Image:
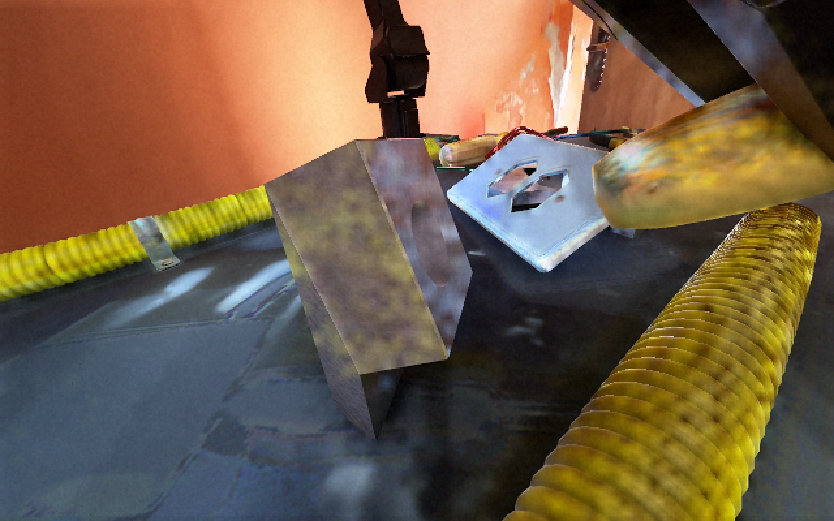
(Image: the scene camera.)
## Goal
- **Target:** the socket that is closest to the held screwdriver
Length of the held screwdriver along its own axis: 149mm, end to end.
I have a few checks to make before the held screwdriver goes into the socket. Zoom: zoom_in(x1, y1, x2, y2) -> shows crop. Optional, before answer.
zoom_in(360, 0, 830, 470)
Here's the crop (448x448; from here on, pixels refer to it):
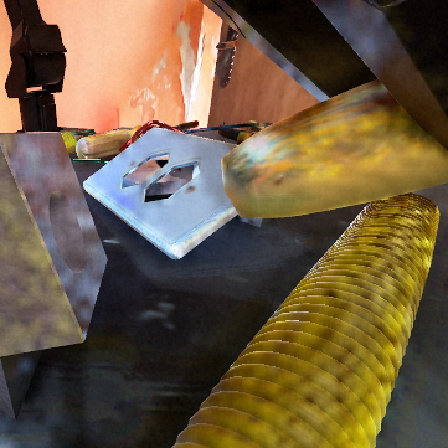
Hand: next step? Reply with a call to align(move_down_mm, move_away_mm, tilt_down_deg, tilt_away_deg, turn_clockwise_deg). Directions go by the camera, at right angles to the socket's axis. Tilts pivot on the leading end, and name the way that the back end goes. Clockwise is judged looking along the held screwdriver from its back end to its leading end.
align(-1.6, 3.2, 1, 0, 0)
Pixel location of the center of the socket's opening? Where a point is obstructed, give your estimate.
(68, 231)
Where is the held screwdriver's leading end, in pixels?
(224, 189)
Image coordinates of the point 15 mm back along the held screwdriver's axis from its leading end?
(311, 161)
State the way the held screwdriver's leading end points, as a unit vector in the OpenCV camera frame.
[-0.89, 0.28, 0.36]
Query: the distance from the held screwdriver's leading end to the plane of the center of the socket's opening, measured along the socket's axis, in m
0.0354 m
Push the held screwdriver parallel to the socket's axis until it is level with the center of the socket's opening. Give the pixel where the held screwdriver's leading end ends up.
(66, 238)
